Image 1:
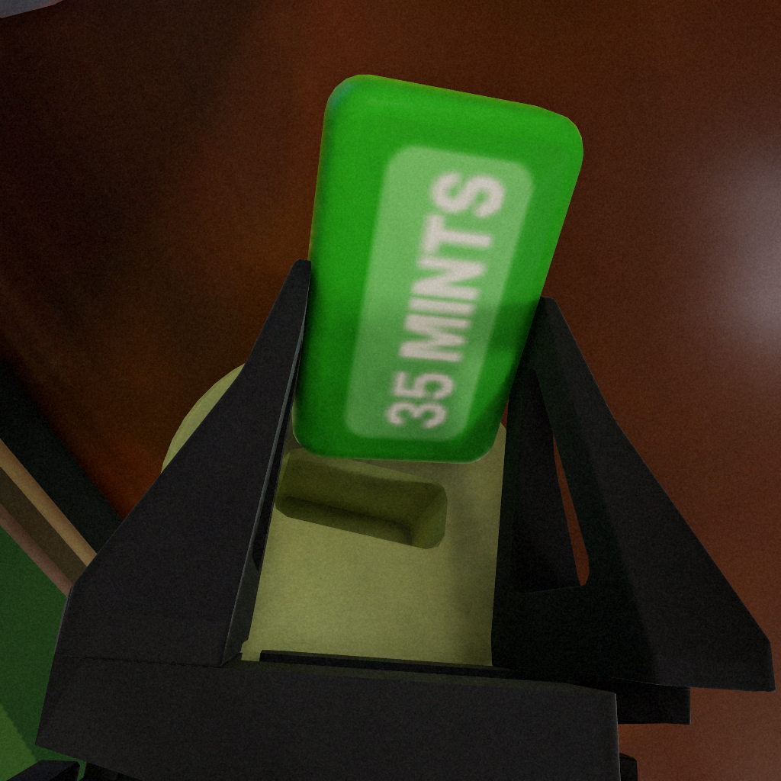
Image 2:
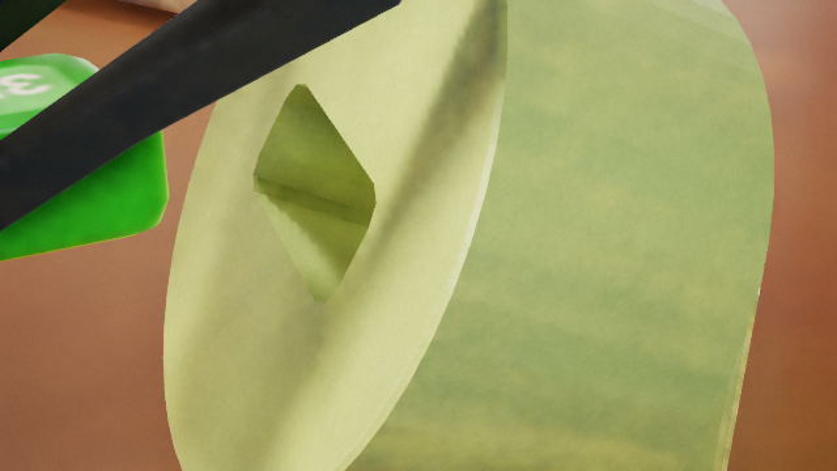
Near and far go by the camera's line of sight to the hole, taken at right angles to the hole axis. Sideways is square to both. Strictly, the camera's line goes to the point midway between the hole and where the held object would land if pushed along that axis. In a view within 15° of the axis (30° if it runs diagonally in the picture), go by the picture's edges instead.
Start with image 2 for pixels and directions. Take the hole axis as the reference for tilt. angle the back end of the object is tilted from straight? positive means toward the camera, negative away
-2°
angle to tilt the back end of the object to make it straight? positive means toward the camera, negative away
+2°
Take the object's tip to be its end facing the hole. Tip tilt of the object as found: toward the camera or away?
As found, the tip is tilted 2° toward the camera.
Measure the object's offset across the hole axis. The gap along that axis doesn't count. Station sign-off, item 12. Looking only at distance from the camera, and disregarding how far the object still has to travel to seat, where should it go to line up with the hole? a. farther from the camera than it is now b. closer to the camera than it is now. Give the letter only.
a
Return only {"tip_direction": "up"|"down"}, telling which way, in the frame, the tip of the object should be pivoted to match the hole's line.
{"tip_direction": "down"}
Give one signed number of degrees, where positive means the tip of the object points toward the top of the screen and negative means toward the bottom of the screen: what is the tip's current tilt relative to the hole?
27
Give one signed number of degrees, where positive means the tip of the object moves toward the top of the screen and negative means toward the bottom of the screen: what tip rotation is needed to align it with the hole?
-27
